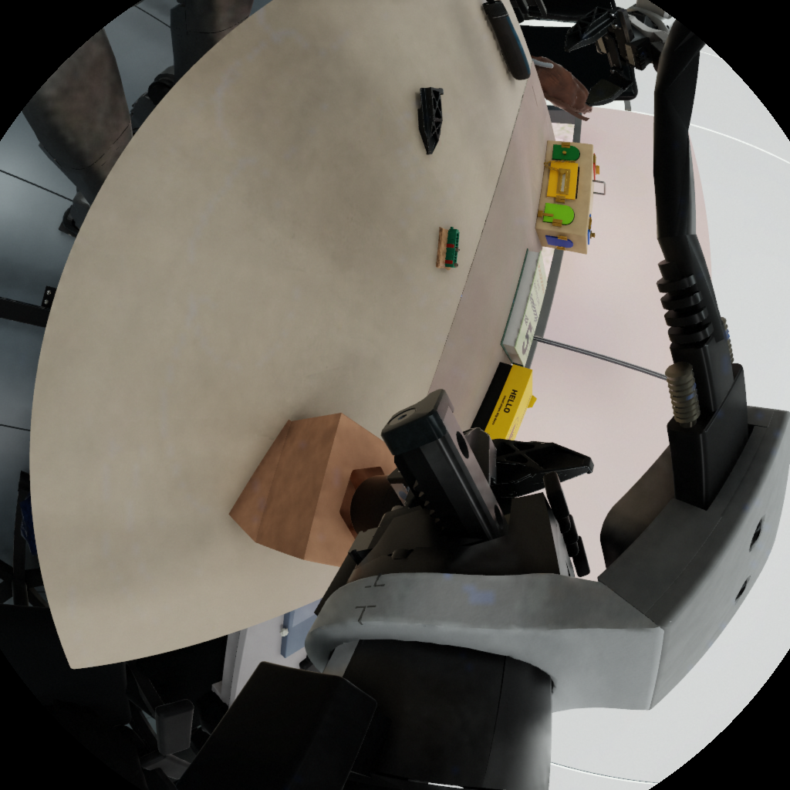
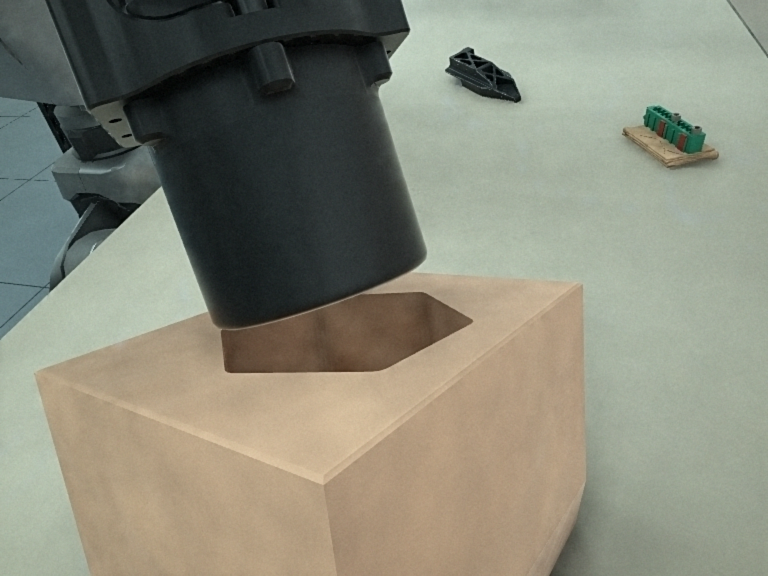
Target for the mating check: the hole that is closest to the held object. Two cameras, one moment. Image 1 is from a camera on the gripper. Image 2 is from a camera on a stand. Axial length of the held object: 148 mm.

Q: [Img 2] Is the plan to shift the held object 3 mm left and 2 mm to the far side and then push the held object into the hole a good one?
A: Not yet. That move goes the wrong way. Swing the held object's back end 11.0° right and 7.7° to the near side, pivoting on its leading end. Move the held object 3 mm right and 2 mm to the far side. Then slide it straight in.
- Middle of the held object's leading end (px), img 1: (378,510)
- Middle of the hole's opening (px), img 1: (370,504)
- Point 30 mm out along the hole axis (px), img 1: (404,506)
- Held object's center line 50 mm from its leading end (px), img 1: (431,513)
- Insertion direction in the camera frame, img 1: [-0.81, 0.15, 0.57]
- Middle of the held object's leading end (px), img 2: (324,293)
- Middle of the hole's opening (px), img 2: (340,325)
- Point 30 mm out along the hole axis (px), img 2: (323,195)
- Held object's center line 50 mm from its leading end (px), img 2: (248,70)
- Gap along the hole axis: 9 mm
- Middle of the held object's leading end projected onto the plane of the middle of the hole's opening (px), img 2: (329,330)
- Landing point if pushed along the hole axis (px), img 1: (368,509)
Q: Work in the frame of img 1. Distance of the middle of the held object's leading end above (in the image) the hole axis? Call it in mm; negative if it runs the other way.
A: -3
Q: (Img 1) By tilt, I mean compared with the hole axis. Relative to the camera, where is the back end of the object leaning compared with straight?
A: Toward the camera
